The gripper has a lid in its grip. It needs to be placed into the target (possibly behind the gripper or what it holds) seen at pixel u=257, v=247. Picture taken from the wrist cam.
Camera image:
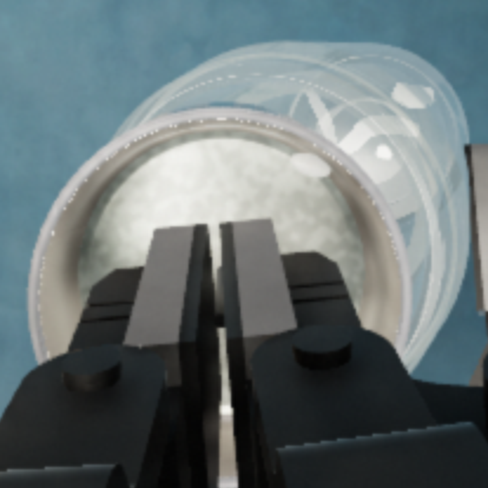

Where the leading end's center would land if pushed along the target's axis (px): [235, 242]
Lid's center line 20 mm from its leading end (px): [221, 295]
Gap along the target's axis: 8.2 mm
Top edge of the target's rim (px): [257, 80]
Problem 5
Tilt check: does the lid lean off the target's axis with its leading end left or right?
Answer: Left
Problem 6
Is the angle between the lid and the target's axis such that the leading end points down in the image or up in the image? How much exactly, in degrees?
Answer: 2.4° up
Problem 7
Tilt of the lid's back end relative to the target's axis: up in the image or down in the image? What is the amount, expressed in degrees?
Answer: 2.4° down
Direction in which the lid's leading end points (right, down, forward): [-0.03, -0.02, 1.00]
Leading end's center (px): [222, 254]
